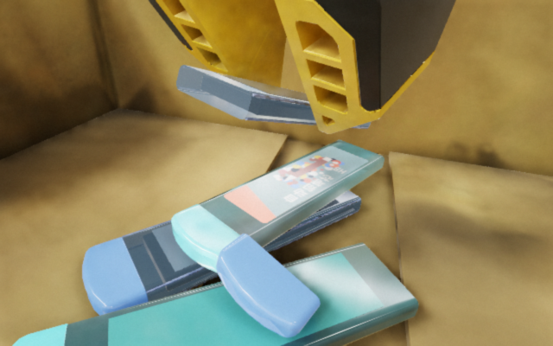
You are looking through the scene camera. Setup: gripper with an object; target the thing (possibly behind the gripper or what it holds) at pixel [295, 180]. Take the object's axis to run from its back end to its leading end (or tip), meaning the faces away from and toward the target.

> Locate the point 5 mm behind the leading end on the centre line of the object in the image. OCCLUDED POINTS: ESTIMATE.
x=299, y=103
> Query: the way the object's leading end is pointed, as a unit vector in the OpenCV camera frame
[-0.30, 0.90, 0.31]
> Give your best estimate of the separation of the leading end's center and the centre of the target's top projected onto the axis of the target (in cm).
2.9
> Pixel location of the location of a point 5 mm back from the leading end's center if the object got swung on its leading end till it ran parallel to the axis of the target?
x=296, y=103
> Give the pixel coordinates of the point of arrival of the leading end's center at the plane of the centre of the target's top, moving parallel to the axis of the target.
x=290, y=173
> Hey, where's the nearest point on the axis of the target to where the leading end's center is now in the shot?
x=301, y=120
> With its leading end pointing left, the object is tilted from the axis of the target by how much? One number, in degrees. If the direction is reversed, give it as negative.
13
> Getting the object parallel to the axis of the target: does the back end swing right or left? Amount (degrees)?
13° left
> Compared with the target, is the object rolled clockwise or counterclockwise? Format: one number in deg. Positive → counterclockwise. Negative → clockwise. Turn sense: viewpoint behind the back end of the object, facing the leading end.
4
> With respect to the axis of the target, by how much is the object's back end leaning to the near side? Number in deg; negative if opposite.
-12
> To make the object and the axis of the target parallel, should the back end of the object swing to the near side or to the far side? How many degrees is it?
12° to the near side
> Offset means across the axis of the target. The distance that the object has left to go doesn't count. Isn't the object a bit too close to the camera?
No
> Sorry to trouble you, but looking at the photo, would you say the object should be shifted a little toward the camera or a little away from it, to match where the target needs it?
toward
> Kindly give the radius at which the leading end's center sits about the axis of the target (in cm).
0.6
